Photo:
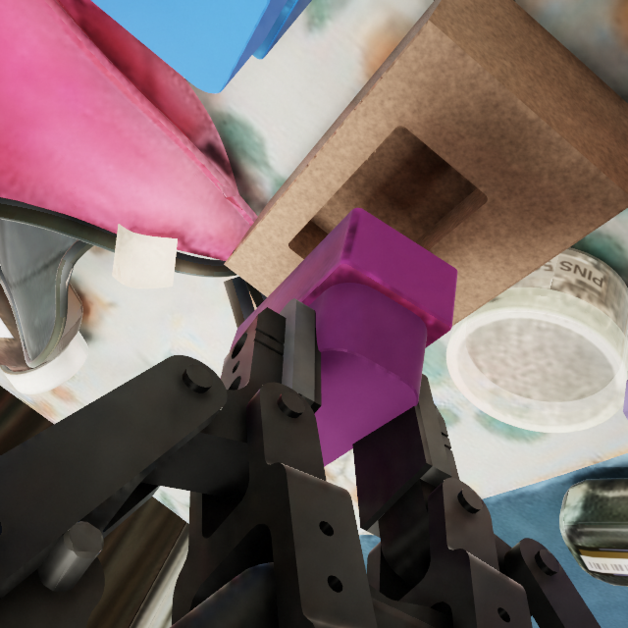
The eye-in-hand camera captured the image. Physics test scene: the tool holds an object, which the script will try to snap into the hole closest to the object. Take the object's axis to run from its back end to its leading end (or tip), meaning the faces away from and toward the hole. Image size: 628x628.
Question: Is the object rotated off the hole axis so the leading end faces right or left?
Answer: Left
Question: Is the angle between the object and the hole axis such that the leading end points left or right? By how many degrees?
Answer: Left, 11 deg
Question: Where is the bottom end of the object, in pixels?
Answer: (338, 303)
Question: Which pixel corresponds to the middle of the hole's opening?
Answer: (378, 224)
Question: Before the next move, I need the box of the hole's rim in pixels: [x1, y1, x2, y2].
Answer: [286, 122, 490, 304]
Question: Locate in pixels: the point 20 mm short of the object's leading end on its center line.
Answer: (324, 361)
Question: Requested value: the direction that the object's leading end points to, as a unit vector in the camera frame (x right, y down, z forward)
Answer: [0.20, -0.73, 0.65]
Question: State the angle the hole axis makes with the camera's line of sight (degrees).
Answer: 42 deg
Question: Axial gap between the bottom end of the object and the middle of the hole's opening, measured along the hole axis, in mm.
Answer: 35.6 mm
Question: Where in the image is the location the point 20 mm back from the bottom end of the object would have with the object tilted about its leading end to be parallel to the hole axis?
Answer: (310, 355)
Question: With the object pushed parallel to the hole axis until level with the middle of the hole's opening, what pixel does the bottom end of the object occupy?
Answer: (380, 224)
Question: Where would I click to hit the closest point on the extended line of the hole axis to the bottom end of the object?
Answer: (337, 303)
